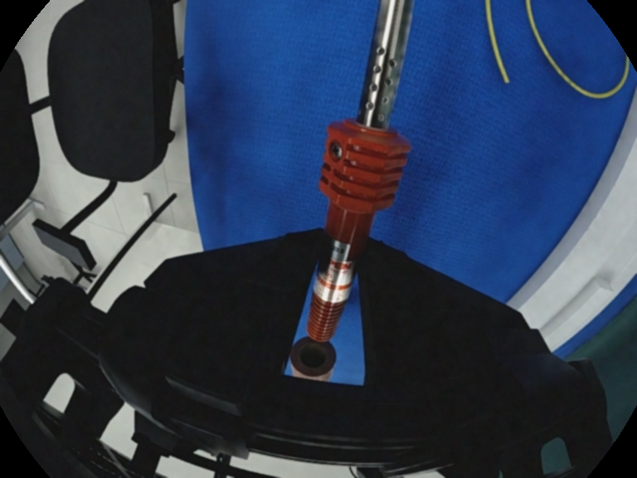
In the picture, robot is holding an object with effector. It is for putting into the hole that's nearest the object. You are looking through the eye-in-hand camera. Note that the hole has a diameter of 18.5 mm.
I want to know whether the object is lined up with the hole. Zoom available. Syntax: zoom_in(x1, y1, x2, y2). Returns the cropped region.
zoom_in(230, 280, 390, 440)
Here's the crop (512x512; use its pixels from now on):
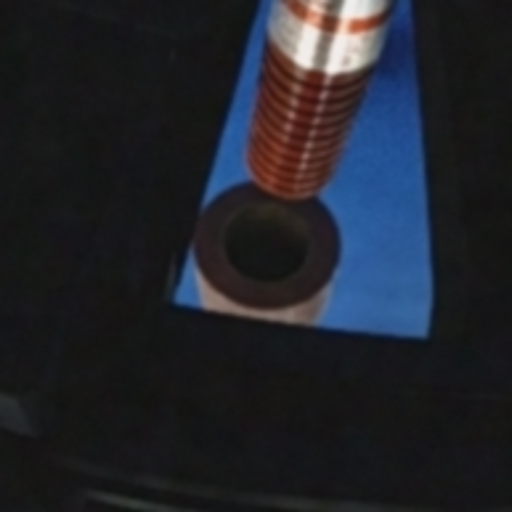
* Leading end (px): (290, 160)
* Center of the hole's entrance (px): (266, 242)
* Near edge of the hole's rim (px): (263, 281)
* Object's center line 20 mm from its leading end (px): (307, 99)
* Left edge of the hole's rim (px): (223, 238)
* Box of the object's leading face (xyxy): [244, 122, 336, 200]
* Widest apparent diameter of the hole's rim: 86 px
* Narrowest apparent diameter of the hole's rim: 76 px
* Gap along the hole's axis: 3.38 cm
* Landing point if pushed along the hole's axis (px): (284, 232)
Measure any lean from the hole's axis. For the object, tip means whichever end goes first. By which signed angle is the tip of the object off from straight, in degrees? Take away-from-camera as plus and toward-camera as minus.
-2°
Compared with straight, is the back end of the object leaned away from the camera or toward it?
Away from the camera
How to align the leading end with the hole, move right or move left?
Left
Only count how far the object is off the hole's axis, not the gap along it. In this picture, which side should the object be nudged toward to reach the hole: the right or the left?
It should be nudged toward the left.
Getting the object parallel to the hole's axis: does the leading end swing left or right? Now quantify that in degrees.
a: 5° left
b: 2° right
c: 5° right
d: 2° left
c
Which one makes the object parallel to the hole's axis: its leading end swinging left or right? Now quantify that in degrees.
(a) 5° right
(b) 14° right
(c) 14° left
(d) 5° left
a
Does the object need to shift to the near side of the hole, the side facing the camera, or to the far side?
near
